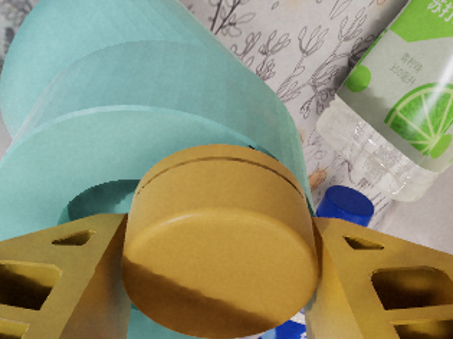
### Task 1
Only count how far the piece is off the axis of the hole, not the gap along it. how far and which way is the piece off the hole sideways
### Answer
12.0 mm right
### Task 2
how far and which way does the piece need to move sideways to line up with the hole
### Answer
12.0 mm left
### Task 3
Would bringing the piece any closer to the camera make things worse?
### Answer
Yes
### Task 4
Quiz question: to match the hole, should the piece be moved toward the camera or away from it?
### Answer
Away from it
